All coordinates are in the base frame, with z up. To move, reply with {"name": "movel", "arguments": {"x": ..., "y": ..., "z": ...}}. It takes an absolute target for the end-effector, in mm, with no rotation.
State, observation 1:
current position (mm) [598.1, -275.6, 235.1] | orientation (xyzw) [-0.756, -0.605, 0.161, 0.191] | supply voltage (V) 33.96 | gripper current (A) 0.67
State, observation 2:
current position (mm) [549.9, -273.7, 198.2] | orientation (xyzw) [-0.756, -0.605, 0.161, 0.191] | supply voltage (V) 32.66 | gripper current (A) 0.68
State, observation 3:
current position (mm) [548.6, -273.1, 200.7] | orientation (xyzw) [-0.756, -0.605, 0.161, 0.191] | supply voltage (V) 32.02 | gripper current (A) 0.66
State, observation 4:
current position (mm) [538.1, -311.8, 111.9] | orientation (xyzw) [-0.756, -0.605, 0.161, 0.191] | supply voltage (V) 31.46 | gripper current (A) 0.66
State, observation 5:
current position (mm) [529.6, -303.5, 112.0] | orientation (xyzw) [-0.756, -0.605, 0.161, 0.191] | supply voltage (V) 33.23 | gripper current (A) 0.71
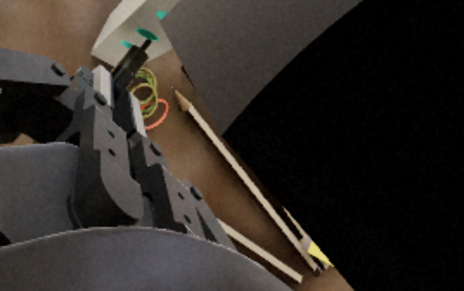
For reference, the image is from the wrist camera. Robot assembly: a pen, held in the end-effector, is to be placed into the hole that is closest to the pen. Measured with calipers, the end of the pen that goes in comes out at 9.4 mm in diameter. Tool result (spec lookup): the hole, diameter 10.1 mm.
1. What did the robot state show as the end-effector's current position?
[529.6, -303.5, 112.0]
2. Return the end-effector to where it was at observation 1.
{"name": "movel", "arguments": {"x": 598.1, "y": -275.6, "z": 235.1}}
